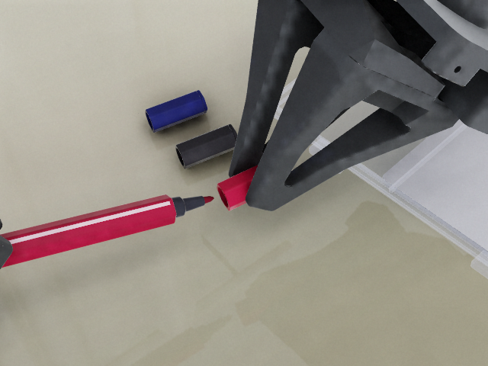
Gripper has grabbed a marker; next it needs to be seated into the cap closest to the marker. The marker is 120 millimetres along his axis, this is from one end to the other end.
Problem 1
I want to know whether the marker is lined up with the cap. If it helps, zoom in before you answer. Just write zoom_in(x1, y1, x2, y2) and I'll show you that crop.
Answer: zoom_in(130, 150, 250, 270)
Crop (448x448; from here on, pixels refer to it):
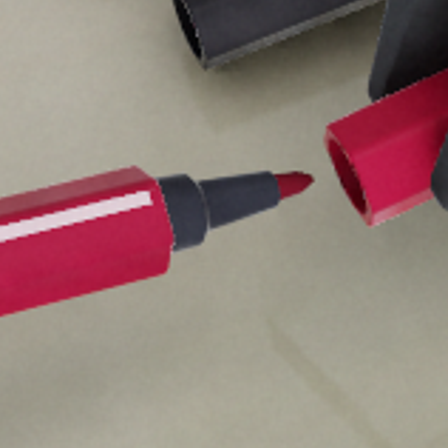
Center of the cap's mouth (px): [347, 176]
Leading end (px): [313, 178]
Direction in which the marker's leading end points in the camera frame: [0.88, -0.22, 0.41]
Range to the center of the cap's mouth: 36.1 cm
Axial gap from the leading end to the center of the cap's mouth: 3.0 mm
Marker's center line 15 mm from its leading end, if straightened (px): [178, 241]
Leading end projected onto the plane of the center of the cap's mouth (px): [340, 165]
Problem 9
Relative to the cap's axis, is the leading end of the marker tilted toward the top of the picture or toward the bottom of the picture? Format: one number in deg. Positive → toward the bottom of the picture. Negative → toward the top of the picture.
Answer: 10
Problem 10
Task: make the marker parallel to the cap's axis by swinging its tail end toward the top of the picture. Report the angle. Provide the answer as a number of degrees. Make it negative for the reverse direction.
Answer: -10
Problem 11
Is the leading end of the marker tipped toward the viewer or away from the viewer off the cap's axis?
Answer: Away
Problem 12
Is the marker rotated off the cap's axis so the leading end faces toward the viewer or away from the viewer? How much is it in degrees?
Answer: 12 degrees away
